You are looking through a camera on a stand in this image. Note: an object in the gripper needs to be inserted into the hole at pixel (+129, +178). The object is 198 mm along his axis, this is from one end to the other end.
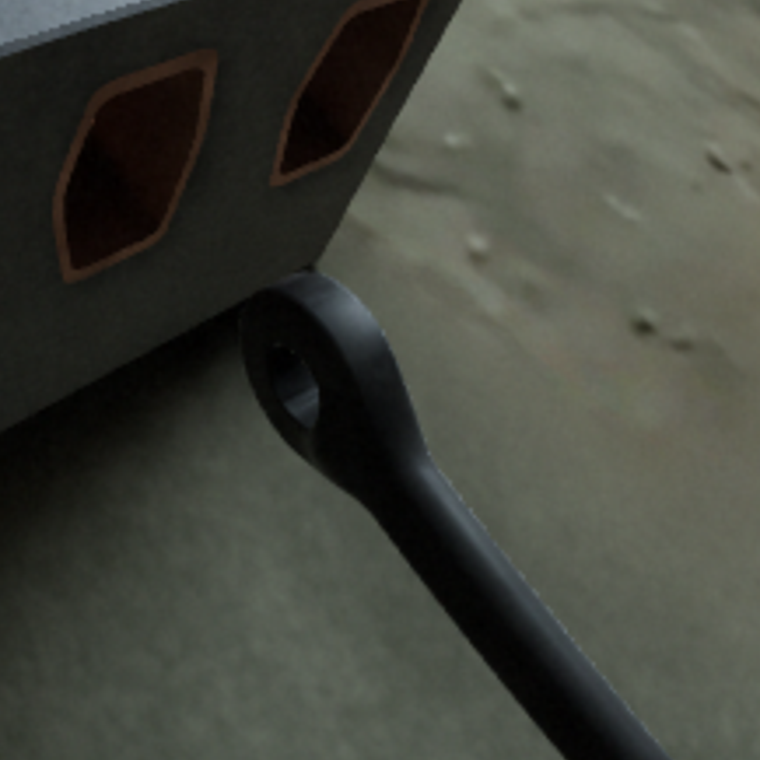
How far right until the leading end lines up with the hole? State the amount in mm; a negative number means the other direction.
-4
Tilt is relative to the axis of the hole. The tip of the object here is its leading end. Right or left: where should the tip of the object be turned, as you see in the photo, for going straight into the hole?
left
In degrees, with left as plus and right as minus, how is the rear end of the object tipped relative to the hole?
+3°
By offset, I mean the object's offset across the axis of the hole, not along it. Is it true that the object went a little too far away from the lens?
Yes
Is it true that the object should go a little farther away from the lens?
No
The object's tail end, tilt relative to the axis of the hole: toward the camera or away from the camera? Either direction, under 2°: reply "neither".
neither
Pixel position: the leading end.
[264, 292]
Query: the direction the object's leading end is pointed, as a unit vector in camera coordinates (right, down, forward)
[-0.60, -0.77, 0.22]
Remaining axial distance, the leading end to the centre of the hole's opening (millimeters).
11 mm
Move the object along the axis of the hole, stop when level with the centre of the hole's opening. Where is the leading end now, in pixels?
[196, 203]
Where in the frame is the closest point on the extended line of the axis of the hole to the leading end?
[203, 280]
